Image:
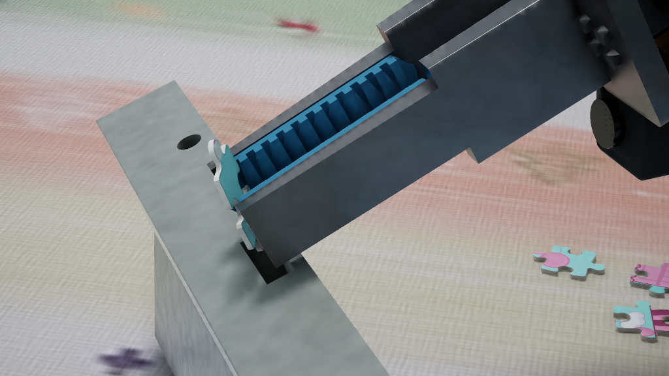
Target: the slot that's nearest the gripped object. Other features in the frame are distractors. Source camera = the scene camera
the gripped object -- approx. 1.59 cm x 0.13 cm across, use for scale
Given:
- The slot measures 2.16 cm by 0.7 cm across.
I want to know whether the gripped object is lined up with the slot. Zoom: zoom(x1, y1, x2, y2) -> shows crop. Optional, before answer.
zoom(150, 70, 400, 320)
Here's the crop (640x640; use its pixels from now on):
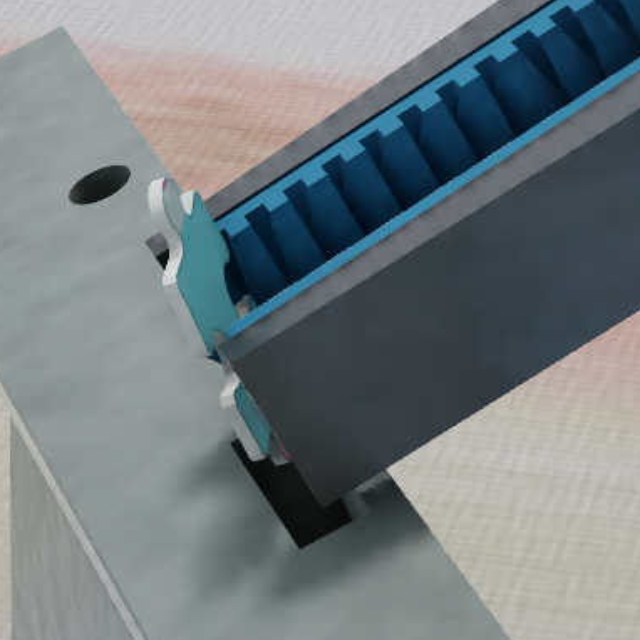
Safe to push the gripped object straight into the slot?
No. Twist the gripped object 24 deg anticlockwise, as seen from its back end. Then push it straight in.
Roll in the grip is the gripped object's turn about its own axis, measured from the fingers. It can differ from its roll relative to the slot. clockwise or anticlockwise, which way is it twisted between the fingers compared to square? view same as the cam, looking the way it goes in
clockwise
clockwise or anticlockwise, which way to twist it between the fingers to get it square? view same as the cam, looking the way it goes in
anticlockwise
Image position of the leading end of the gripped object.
(289, 455)
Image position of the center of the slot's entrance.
(298, 476)
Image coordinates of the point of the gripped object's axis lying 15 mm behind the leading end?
(222, 321)
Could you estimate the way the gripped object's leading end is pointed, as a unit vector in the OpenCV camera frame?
[0.36, 0.79, 0.50]
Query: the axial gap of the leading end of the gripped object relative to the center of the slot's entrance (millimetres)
2.1
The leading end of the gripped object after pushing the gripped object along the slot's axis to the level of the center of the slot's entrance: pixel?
(298, 473)
